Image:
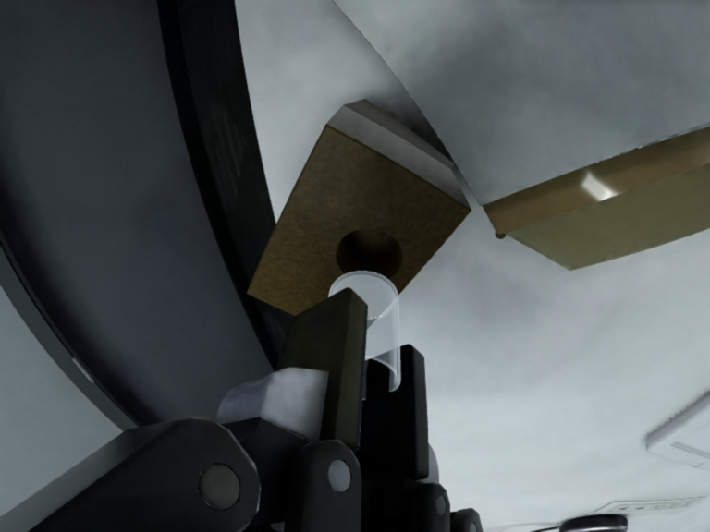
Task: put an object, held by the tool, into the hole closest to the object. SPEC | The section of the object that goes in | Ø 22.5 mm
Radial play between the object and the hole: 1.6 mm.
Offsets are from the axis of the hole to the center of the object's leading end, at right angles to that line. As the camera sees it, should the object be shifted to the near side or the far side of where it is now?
the far side
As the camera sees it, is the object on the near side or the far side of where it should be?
the near side
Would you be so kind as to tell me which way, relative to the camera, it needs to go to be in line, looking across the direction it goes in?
Away from the camera
